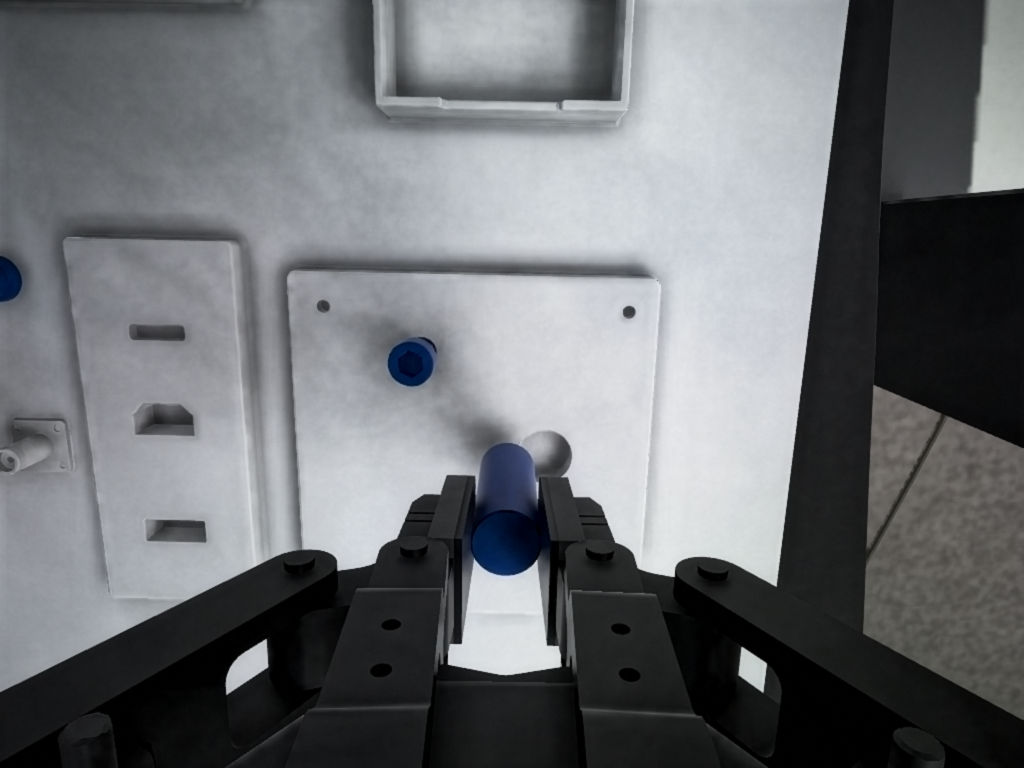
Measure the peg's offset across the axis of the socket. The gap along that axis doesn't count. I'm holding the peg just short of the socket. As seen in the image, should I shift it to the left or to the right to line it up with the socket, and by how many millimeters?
To the right, 11 mm
